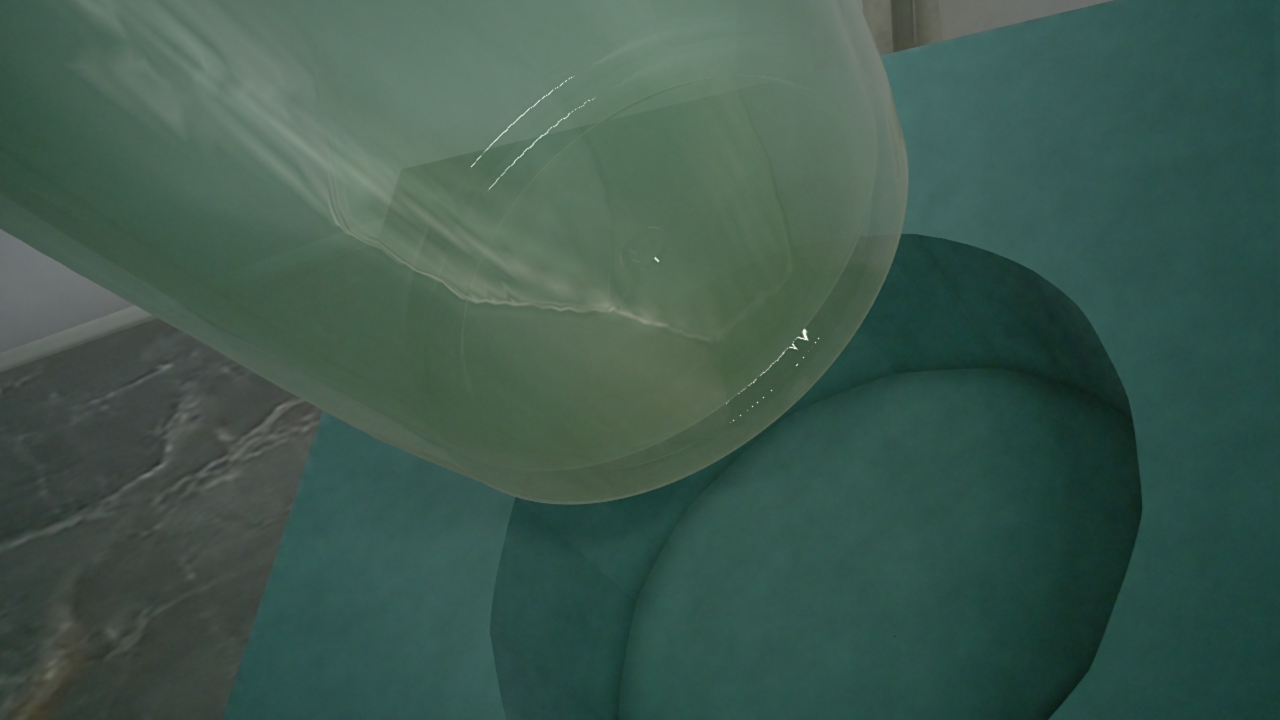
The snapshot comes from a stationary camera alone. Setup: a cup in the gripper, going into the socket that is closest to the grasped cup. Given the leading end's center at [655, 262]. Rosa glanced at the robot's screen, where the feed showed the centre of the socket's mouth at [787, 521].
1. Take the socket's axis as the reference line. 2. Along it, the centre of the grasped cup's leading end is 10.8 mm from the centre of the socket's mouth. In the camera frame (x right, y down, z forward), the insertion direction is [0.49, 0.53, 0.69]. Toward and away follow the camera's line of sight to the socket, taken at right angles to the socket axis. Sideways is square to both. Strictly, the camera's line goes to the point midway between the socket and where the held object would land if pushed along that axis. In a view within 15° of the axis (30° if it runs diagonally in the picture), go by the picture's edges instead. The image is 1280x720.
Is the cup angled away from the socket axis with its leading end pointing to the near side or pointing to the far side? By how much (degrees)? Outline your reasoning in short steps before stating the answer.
Leading end at [655, 262]
30 mm back along its center line: [497, 87]
If it were straight, that would be at [502, 83]
The difference has a component of 0.2 px to the near side
At about 5.91 px/mm, that's 0.2 / 5.91 = 0.0 mm
Its rear end leans asin(0.0 / 30) = 0° that way
Final answer: 0°
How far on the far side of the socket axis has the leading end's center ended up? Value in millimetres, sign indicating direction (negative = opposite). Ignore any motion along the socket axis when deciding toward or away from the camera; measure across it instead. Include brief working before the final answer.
Leading end at [655, 262], socket at [787, 521]
Gap along the axis ≈ 10.8 mm
Pushed straight in, it lands at [702, 317]
Its miss has a component of 208.8 px to the far side
Scale that way ≈ 6.98 px/mm
Offset = 208.8 / 6.98 = 29.9 mm
Final answer: +29.9
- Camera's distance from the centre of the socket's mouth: 17.0 cm
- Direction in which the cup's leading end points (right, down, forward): [0.51, 0.52, 0.69]
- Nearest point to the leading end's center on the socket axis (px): [738, 468]
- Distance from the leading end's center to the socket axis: 30.8 mm
